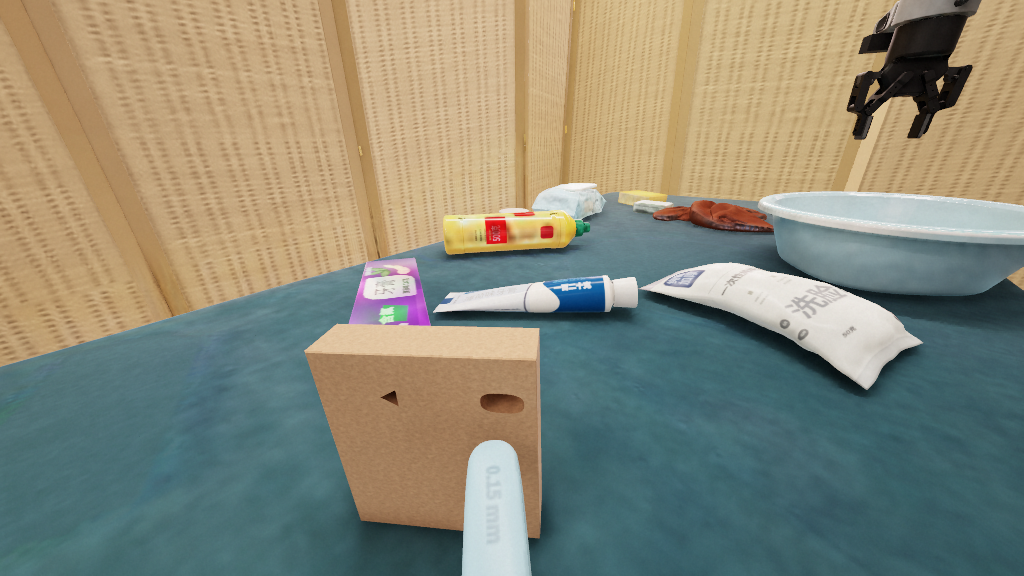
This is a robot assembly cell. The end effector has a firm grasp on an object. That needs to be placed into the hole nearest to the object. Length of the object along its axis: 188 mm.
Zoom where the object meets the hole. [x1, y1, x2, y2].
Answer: [360, 306, 630, 576]
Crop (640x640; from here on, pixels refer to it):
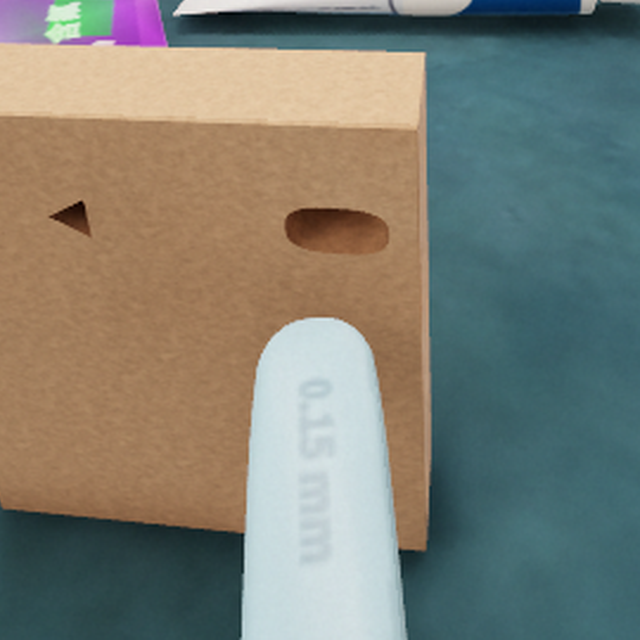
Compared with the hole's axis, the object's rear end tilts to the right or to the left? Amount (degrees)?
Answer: right, 10°
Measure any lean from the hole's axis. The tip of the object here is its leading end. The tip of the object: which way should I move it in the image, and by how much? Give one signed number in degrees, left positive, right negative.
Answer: -10°
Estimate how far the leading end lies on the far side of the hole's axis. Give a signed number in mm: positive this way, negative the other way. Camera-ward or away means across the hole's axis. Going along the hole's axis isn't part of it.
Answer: 1
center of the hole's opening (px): (336, 231)
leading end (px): (315, 321)
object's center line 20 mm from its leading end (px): (316, 472)
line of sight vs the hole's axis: 43°
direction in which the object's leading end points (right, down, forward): [-0.05, -0.42, 0.91]
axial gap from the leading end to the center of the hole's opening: 16 mm
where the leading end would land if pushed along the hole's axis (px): (334, 234)
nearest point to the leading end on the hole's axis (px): (318, 318)
